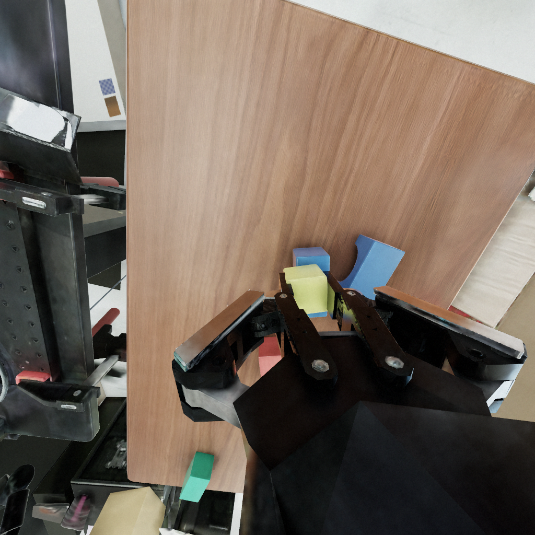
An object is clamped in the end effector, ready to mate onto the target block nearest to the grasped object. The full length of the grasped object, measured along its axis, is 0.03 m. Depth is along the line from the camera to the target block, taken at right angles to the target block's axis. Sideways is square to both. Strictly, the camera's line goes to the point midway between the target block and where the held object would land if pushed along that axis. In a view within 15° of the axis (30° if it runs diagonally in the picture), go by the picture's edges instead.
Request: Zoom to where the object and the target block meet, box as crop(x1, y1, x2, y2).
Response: crop(220, 210, 350, 340)
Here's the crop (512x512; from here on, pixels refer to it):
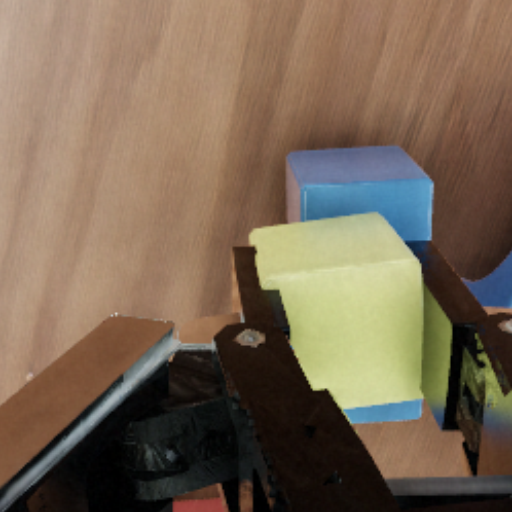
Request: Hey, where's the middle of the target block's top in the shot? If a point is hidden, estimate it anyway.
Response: (365, 310)
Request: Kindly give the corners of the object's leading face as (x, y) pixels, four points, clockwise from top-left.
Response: (247, 228), (383, 208), (392, 331), (263, 349)
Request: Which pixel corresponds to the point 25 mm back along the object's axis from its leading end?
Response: (344, 328)
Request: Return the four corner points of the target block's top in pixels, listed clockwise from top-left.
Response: (300, 185), (436, 177), (423, 421), (302, 428)
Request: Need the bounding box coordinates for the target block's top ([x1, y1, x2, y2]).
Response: [300, 177, 436, 428]
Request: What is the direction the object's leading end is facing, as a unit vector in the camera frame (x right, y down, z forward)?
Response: [-0.01, -0.30, 0.95]
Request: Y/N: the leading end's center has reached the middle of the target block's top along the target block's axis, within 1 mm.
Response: Yes
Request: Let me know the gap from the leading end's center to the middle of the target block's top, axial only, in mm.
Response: 1.0 mm
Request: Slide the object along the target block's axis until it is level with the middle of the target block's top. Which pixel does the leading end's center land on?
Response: (320, 279)
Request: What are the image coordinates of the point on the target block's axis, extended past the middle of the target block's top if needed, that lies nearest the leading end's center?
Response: (366, 312)
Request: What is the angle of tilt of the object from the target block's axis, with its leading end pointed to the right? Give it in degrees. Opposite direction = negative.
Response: -1
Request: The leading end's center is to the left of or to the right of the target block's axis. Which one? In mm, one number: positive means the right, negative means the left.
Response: -6.1
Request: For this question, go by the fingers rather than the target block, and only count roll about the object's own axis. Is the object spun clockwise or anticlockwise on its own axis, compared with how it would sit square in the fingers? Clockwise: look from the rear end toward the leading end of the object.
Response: Anticlockwise
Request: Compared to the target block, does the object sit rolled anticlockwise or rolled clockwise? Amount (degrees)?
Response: Anticlockwise, 5 degrees
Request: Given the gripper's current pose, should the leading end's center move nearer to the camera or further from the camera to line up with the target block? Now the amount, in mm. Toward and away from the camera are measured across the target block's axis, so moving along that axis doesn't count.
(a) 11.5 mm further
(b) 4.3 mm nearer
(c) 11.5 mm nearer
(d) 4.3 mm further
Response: a
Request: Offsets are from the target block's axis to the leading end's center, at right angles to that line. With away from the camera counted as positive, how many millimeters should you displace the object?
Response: 11.5 mm
